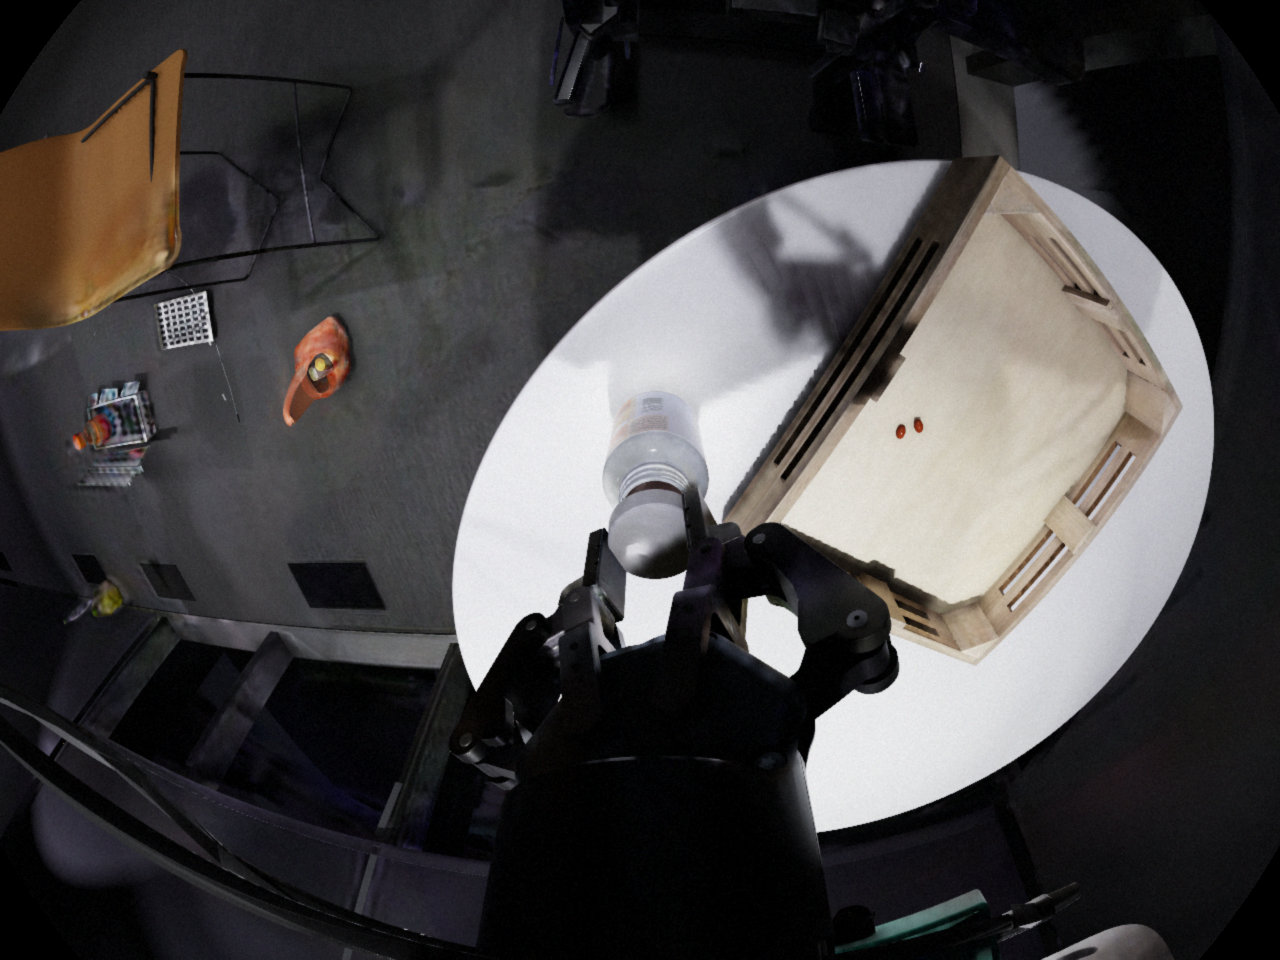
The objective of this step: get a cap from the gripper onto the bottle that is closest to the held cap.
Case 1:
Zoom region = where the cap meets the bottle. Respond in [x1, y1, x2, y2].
[540, 390, 760, 610]
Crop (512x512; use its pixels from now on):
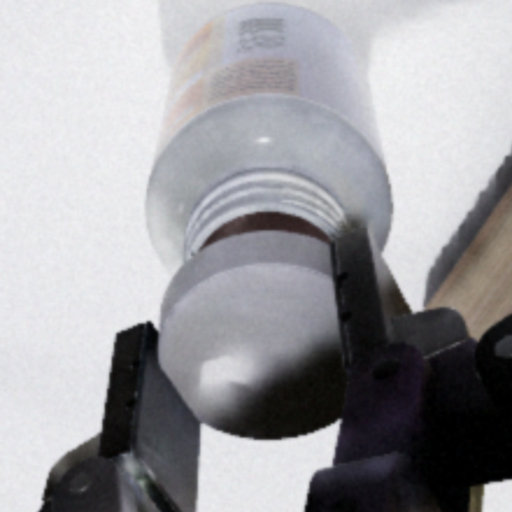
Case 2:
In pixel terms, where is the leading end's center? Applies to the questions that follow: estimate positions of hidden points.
[268, 322]
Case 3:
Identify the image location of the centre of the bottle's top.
[268, 277]
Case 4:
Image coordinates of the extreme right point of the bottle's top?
[353, 277]
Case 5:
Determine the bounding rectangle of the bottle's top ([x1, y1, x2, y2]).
[184, 203, 353, 345]
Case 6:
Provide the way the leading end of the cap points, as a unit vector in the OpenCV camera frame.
[0.01, -0.51, 0.86]
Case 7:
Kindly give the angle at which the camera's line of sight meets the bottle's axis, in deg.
33
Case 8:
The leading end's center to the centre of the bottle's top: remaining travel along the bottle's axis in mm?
26.9 mm
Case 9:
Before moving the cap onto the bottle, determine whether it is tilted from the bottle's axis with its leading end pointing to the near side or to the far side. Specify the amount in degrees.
1 deg to the near side
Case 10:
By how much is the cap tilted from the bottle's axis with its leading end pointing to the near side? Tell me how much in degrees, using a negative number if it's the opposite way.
1
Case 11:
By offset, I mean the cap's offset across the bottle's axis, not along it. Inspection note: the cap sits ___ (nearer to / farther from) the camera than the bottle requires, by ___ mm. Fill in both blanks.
Nearer to, 7.5 mm
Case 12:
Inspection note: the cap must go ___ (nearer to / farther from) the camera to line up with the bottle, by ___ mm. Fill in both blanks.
Farther from, 7.5 mm
